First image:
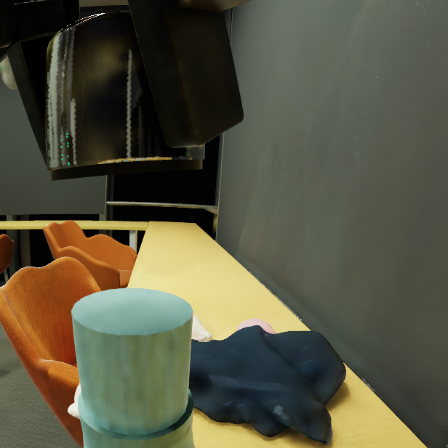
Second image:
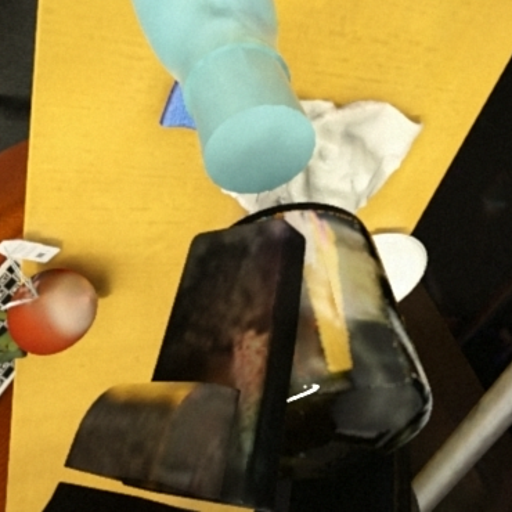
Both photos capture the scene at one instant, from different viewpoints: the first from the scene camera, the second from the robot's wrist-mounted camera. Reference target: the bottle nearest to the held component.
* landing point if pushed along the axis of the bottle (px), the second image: (253, 155)
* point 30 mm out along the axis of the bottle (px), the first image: (134, 189)
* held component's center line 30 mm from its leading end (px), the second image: (319, 415)
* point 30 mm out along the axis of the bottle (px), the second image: (293, 239)
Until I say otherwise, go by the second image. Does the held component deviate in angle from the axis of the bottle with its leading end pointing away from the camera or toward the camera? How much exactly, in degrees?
toward, 2°
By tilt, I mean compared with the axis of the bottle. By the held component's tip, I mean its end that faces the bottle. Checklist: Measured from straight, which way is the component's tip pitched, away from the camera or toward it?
The tip is pitched 2° toward the camera.
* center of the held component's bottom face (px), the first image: (126, 173)
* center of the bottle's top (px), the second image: (261, 152)
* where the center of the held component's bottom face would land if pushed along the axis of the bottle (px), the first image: (123, 307)
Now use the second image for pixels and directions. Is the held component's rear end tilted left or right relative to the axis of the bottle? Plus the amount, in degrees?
left, 7°
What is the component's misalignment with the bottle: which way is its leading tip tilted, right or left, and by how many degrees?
Right, 7 degrees
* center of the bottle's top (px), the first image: (132, 306)
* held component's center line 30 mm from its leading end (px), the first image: (125, 54)
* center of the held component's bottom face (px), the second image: (288, 256)
